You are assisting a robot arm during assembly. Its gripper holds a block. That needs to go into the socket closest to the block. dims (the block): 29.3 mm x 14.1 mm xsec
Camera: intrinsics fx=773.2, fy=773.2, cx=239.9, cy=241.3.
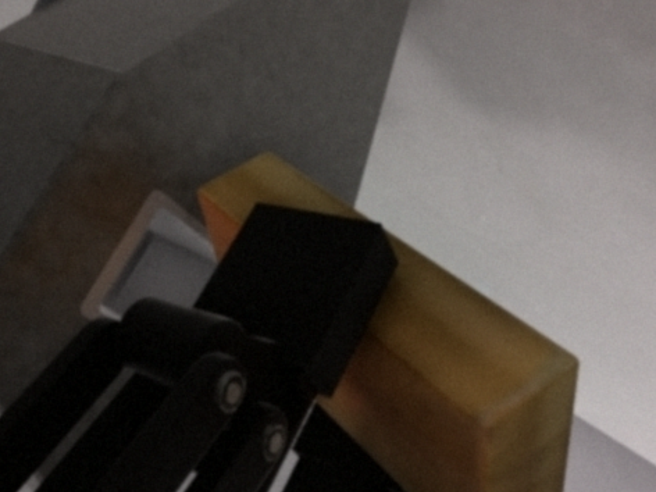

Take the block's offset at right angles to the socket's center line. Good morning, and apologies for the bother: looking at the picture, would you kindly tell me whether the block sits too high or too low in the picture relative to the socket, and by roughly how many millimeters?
Too high, by 14 mm
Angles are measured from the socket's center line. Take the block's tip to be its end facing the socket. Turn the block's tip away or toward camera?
toward
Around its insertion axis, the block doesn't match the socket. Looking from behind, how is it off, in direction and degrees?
Clockwise by 28°
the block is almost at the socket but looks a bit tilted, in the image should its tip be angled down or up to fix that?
its tip should be angled down.
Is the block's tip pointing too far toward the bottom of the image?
No
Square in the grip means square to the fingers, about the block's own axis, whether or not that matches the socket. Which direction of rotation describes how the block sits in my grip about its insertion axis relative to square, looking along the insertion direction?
Clockwise
